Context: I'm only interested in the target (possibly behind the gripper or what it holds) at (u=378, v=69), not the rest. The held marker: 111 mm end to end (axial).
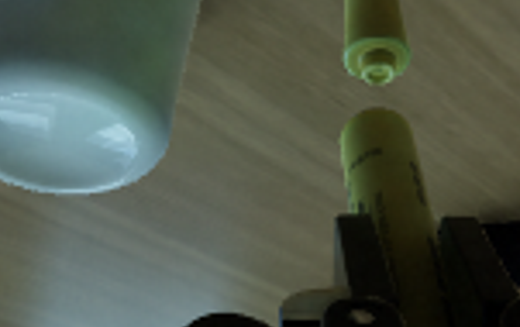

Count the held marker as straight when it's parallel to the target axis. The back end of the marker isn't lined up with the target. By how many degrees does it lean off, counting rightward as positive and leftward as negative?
+3°
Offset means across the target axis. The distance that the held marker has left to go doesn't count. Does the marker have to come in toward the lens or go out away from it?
out
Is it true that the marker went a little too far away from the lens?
No
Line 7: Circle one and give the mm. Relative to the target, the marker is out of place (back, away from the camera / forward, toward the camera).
Forward, toward the camera, 3 mm
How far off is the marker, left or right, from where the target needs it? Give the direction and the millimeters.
2 mm left
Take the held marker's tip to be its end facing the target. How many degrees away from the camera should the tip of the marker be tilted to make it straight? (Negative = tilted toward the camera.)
-22°
